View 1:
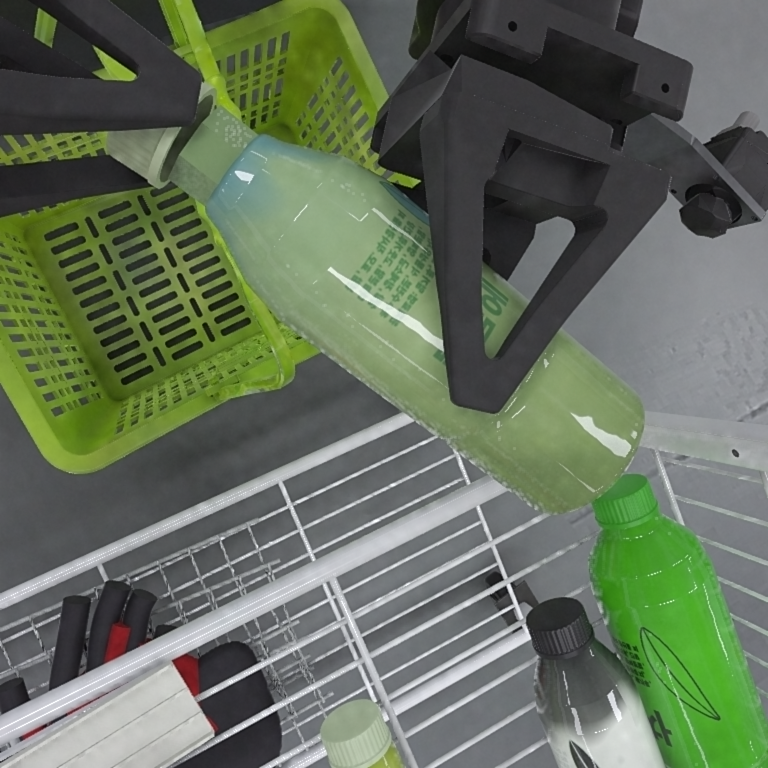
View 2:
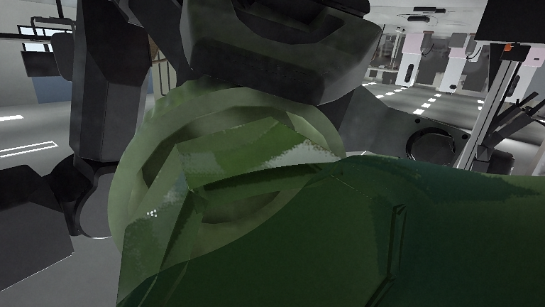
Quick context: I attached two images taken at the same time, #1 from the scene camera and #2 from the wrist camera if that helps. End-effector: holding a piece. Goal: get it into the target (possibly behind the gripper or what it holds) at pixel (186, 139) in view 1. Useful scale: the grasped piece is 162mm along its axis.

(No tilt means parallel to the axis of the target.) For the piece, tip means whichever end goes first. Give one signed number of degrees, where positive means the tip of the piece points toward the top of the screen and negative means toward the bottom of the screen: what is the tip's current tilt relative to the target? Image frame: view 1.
5
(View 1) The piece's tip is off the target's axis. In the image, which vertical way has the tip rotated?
Up
